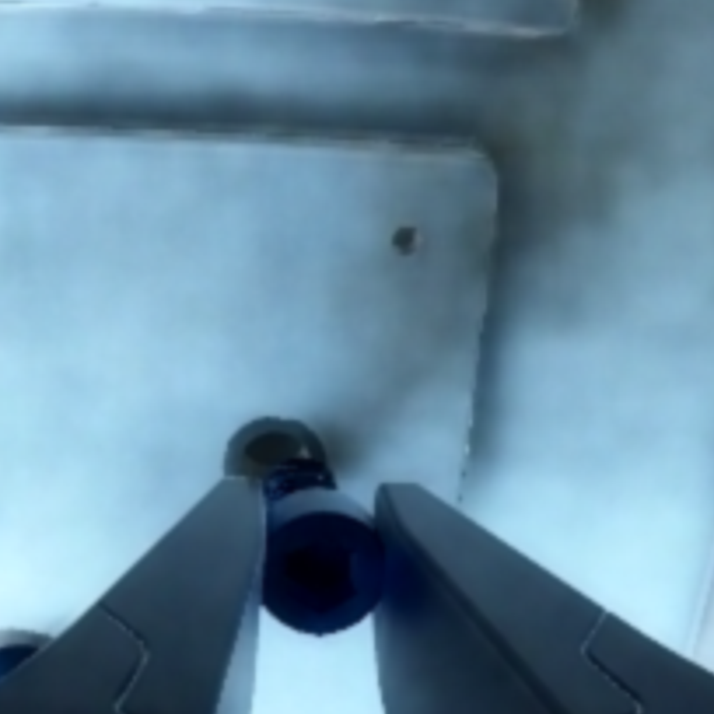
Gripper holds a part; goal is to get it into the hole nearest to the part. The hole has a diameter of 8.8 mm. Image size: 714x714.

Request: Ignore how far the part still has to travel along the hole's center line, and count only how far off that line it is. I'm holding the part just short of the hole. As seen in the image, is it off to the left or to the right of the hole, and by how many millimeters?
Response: To the right, 2.8 mm
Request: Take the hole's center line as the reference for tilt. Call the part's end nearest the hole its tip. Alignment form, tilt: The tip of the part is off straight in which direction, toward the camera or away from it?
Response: The tip is off straight by 7° away from the camera.
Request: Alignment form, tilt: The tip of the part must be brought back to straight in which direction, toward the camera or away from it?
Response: The tip must be brought back 7° toward the camera.
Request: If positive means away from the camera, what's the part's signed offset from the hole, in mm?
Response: +1.6 mm
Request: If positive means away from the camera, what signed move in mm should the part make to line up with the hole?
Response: -1.6 mm
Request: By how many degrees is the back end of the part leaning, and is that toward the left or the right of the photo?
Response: 2°, toward the right.
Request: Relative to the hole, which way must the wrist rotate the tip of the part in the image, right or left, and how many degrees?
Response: Right, 2 degrees
